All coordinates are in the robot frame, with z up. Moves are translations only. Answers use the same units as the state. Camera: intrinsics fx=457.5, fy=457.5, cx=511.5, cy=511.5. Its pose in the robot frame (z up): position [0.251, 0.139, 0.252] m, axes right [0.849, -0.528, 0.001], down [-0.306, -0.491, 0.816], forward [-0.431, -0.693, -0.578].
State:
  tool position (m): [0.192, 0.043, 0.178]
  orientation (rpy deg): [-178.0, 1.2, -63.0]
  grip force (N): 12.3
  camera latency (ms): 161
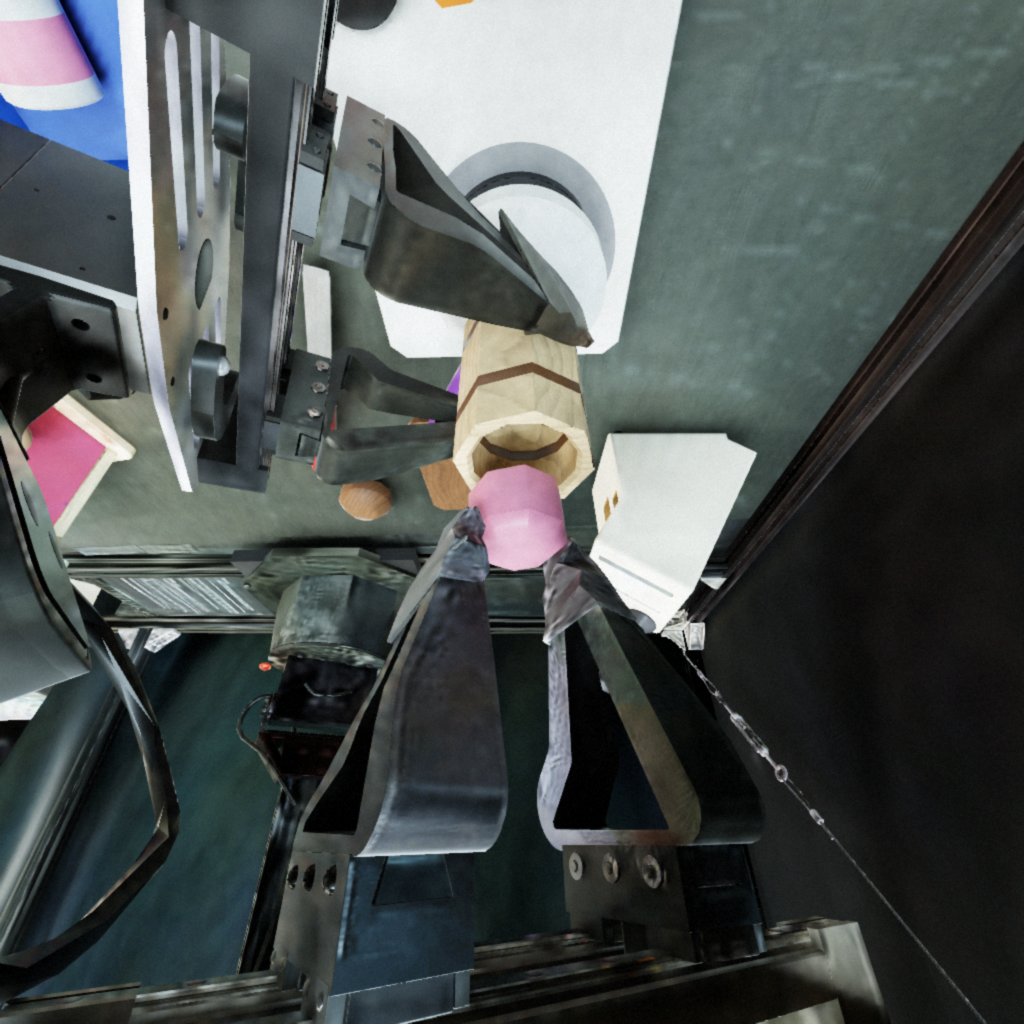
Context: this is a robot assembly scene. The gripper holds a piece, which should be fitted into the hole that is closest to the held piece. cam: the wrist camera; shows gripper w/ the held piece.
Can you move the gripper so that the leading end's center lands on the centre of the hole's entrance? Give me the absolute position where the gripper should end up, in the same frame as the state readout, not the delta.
[0.197, 0.044, 0.172]
